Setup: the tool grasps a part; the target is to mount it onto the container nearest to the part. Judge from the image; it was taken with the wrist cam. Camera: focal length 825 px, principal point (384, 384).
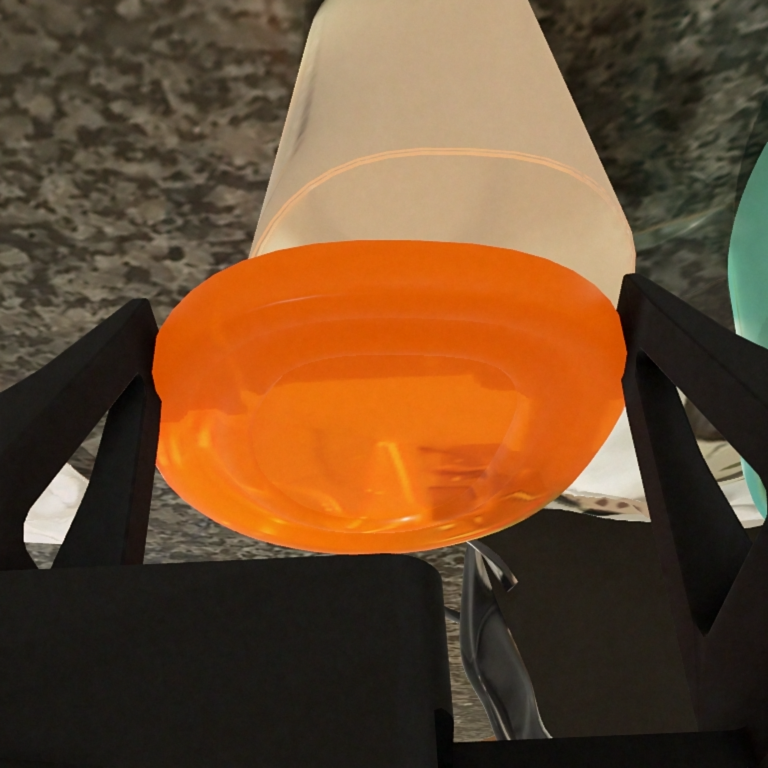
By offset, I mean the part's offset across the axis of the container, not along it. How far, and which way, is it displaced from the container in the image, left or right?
13 mm left
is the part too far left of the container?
yes
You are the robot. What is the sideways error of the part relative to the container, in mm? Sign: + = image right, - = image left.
-13 mm
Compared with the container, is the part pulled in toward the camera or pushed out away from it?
Pushed out
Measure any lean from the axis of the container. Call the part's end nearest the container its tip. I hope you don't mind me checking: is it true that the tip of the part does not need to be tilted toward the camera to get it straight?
Yes
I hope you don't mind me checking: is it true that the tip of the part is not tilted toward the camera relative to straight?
No
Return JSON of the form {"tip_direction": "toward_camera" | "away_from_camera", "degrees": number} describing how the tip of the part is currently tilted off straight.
{"tip_direction": "toward_camera", "degrees": 9.2}
